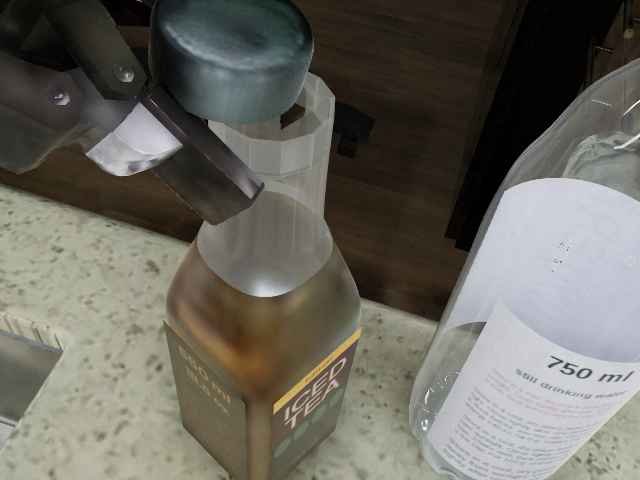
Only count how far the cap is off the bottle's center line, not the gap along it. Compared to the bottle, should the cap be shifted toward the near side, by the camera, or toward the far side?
Toward the near side, 4 mm.

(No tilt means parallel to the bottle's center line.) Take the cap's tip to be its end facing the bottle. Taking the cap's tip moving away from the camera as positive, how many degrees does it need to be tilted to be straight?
-5°

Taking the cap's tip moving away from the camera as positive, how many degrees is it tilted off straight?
5°

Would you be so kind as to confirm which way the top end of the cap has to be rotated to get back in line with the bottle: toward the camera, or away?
Away

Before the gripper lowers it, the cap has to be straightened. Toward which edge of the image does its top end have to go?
Left

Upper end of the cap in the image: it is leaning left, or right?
right

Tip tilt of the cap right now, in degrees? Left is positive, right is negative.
+9°

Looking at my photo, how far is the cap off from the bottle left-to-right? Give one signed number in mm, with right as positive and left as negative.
-12 mm

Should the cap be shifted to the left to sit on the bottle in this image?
No

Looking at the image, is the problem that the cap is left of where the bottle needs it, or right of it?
It's left of it.
